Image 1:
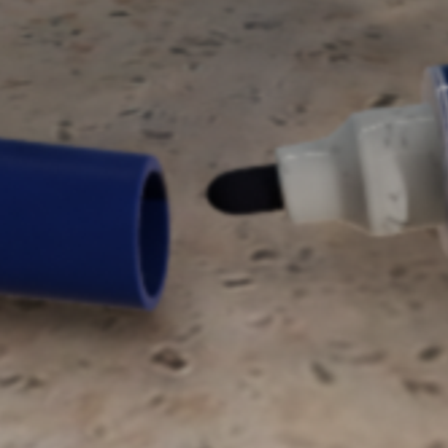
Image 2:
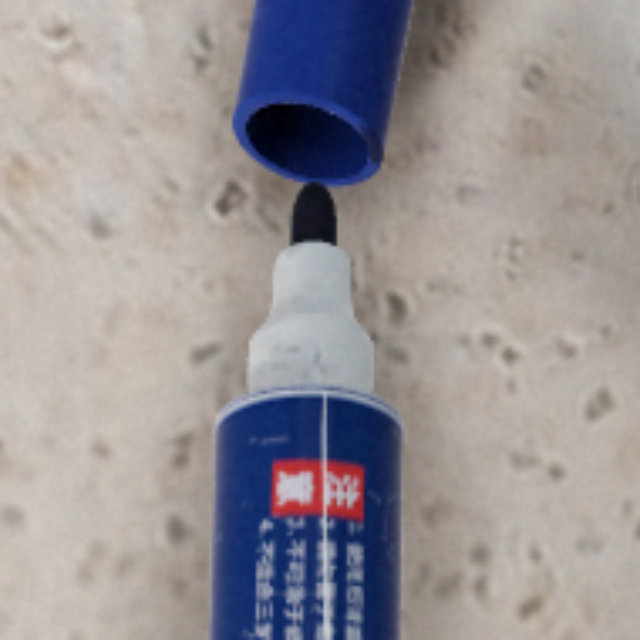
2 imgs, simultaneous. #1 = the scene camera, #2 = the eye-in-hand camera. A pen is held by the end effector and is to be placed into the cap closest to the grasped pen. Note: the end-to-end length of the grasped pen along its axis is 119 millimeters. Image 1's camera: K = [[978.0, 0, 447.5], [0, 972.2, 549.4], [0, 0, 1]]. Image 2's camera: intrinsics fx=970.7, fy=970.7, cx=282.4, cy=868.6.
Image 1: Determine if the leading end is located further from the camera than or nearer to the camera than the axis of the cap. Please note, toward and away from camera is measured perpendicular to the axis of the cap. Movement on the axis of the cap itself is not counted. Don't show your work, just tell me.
nearer

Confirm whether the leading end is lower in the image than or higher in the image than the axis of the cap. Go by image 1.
higher

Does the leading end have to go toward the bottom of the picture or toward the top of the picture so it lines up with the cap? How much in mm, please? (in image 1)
down, 4.3 mm

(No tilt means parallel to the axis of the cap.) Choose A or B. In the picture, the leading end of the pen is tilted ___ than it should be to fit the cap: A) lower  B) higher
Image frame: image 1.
A

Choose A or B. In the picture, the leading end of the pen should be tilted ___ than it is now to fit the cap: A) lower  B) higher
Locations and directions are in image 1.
B
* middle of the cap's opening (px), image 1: (154, 235)
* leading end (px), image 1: (206, 196)
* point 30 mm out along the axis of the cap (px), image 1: (442, 265)
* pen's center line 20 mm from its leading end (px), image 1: (400, 170)
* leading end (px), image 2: (314, 184)
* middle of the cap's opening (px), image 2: (307, 144)
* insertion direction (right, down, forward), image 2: [0.20, -0.97, -0.16]
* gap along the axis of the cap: 5.3 mm
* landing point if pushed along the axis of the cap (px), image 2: (325, 124)
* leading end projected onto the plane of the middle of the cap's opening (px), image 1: (152, 191)

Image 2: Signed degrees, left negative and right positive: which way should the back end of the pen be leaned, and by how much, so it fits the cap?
-9.4°
